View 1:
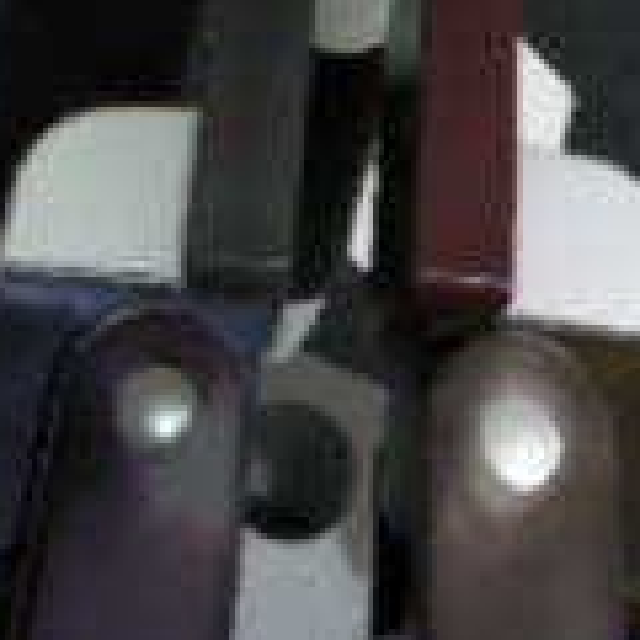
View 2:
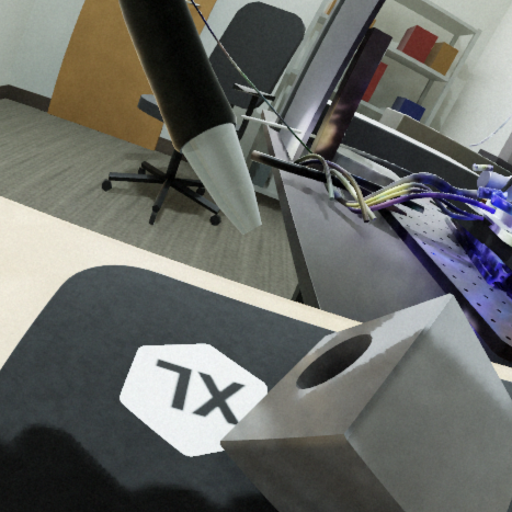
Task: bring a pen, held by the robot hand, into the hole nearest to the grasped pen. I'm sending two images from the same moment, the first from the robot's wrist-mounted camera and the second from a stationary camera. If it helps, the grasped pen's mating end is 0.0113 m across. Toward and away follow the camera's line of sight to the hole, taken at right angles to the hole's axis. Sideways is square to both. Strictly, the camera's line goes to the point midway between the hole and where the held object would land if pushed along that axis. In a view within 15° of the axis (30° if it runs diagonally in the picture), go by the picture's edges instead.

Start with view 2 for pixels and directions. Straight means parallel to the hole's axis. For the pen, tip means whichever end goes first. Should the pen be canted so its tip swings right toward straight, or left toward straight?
Right
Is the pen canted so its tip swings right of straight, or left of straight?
Left
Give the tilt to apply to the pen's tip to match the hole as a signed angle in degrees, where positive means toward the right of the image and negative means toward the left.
+4°
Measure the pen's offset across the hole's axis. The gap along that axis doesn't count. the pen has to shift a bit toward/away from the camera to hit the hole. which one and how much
away, 5.3 mm
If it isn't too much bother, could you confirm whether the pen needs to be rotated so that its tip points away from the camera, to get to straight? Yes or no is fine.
No
